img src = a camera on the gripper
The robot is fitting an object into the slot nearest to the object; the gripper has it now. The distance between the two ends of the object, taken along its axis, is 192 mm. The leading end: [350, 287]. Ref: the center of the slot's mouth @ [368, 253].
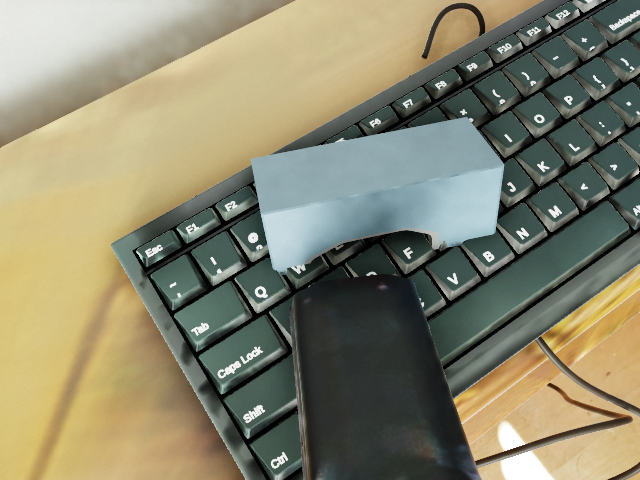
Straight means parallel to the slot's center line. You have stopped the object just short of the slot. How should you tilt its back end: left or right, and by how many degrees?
Right, 5°
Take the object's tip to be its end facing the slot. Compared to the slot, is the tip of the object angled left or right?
Right.
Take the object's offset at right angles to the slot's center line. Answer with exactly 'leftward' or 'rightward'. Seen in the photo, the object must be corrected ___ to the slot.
rightward
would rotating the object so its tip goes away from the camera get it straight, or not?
no
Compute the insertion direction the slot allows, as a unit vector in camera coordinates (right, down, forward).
[-0.19, -0.64, 0.74]
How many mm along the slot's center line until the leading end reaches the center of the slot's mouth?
16 mm
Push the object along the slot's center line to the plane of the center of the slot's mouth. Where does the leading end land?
[341, 260]
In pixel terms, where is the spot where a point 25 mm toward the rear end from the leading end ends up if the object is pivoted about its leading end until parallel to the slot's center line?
[365, 334]
